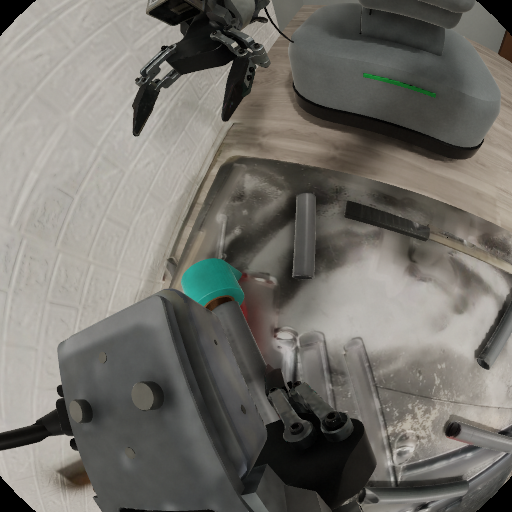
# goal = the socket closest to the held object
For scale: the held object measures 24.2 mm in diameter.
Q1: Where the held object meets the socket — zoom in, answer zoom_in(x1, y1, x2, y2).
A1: zoom_in(160, 250, 320, 410)
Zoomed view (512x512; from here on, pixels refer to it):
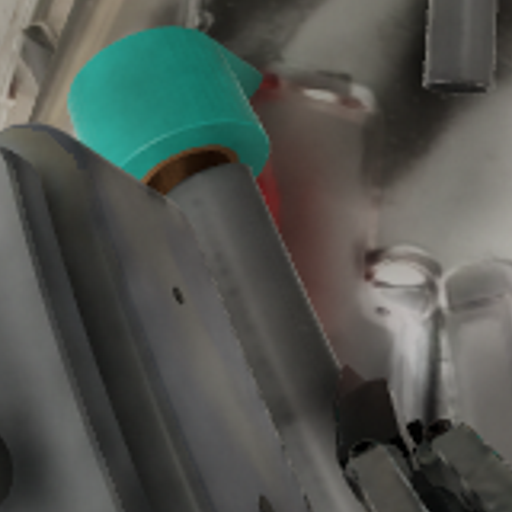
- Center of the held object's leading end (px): (208, 185)
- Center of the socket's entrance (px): (188, 179)
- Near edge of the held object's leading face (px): (201, 170)
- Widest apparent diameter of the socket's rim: 93 px
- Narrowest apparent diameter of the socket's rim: 45 px
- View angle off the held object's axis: 71°
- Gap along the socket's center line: 4.1 mm
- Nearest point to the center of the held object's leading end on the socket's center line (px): (193, 192)
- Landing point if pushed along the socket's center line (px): (202, 173)
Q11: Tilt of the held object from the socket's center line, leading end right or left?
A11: Right
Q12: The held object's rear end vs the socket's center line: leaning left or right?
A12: Left
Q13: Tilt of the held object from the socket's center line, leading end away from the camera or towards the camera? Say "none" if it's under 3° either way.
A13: Towards
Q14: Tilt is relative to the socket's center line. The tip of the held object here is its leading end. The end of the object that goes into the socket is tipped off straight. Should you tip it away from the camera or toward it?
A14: away
